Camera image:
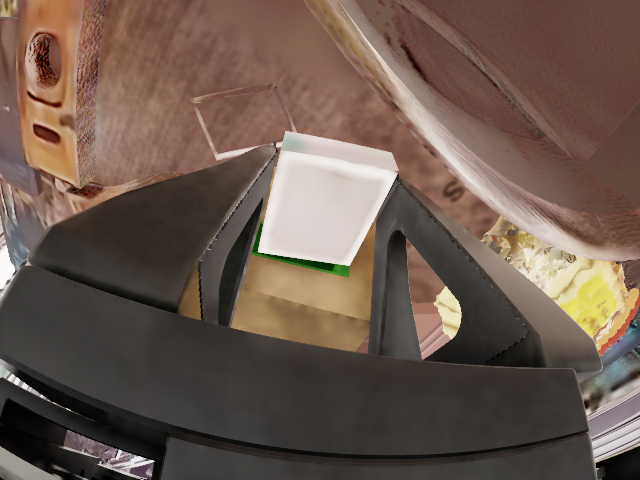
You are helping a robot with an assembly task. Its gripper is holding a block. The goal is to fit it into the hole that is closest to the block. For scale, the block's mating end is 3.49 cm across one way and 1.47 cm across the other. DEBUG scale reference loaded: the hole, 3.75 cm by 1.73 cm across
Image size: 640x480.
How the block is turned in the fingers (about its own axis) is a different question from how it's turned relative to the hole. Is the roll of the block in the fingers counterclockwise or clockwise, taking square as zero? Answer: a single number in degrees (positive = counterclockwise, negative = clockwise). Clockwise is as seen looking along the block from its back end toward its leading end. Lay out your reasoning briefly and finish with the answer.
Across its leading end, its midline runs from x=260, y=238 to x=348, y=256
Square in the fingers, that would run from x=260, y=237 to x=348, y=257
So it's rolled about 1° counterclockwise
Answer: 1

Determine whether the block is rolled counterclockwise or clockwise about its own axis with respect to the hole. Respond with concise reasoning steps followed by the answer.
Across its leading end, its midline runs from x=260, y=238 to x=348, y=256
Matched to the hole, that would run from x=261, y=235 to x=348, y=260
So it's rolled about 6° counterclockwise
Answer: counterclockwise

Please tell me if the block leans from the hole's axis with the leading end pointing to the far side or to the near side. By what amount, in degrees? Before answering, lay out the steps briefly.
Leading end at x=305, y=247
30 mm back along its center line: x=327, y=185
If it were straight, that would be at x=328, y=182
The difference has a component of 2.5 px to the near side
At about 1.53 px/mm, that's 2.5 / 1.53 = 1.6 mm
Its back end leans asin(1.6 / 30) = 3° that way, so its leading end points to the far side
Answer: 3° to the far side

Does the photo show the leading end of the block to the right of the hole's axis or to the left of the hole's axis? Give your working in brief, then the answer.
Leading end at x=305, y=247, hole at x=295, y=248
Gap along the axis ≈ 2.0 mm
Pushed straight in, it lands at x=303, y=251
Its miss has a component of 8.4 px right
Scale that way ≈ 2.6 px/mm
Offset = 8.4 / 2.6 = 3.2 mm
Answer: right

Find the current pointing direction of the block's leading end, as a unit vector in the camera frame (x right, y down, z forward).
[-0.27, 0.68, 0.68]

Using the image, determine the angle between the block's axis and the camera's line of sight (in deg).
45

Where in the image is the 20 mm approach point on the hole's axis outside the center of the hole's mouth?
x=309, y=207

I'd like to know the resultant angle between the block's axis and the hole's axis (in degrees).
3
